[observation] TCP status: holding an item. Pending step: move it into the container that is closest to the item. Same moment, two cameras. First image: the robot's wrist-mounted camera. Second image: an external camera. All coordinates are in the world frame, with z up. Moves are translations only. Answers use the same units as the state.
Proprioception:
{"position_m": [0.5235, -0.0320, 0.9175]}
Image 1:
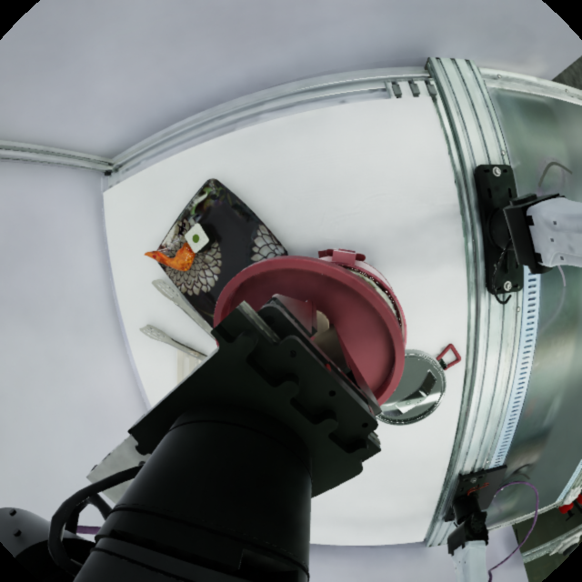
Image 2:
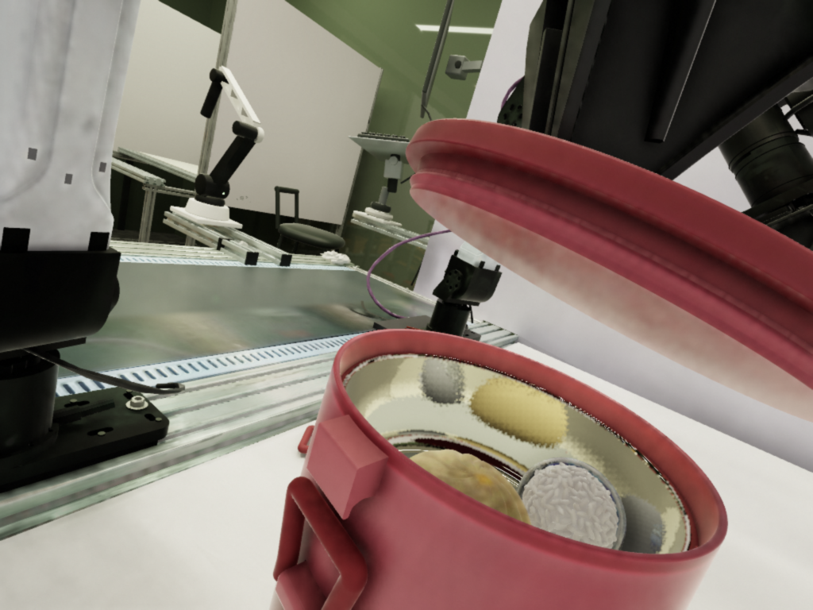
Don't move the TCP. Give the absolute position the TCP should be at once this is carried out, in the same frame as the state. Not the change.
[0.5235, -0.0320, 0.9175]
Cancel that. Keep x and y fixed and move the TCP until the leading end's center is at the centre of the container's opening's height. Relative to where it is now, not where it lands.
[0.0000, 0.0000, -0.0489]
